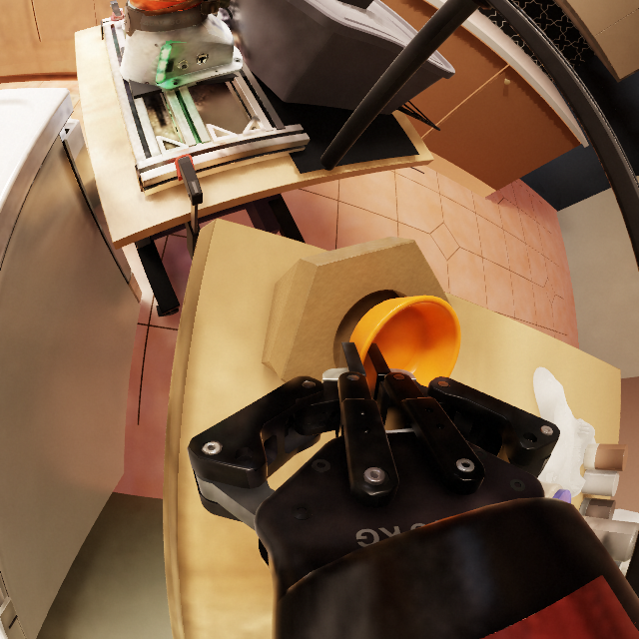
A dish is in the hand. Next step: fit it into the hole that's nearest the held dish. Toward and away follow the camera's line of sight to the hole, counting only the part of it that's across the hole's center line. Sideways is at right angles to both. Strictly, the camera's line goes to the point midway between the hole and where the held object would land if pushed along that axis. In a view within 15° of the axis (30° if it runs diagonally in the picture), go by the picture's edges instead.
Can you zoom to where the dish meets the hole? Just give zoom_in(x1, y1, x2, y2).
zoom_in(250, 220, 440, 410)
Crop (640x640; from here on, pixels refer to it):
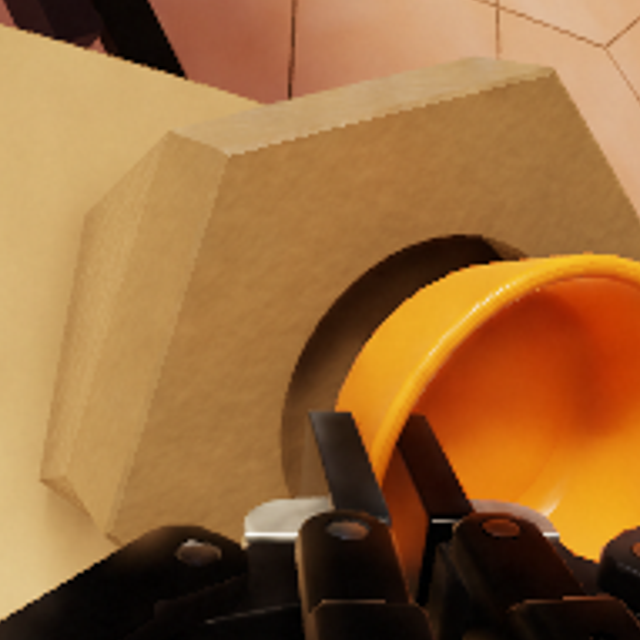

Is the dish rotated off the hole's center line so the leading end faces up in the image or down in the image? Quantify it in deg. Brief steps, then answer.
Leading end at x=464, y=417
20 mm back along its center line: x=529, y=460
If it were straight, that would be at x=529, y=458
The difference has a component of 1.7 px down in the image
At about 5.75 px/mm, that's 1.7 / 5.75 = 0.3 mm
Its tail end leans asin(0.3 / 20) = 1° that way, so its leading end points up in the image
Final answer: Up, 1 degree

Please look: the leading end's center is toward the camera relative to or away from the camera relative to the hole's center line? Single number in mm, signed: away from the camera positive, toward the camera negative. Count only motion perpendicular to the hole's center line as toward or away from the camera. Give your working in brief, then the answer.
Leading end at x=464, y=417, hole at x=439, y=407
Gap along the axis ≈ 18.1 mm
Pushed straight in, it lands at x=413, y=385
Its miss has a component of 33.9 px toward the camera
Scale that way ≈ 3.71 px/mm
Offset = 33.9 / 3.71 = 9.1 mm
Final answer: -9.1

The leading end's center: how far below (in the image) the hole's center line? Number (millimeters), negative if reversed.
-1.1

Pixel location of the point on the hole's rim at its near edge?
x=314, y=328

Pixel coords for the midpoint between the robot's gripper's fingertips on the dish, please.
x=362, y=461

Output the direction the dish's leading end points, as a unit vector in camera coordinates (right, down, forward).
[-0.40, -0.32, 0.86]

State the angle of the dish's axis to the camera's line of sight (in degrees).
43 degrees

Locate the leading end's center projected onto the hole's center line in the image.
x=490, y=440

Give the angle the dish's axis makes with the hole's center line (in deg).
1 degree
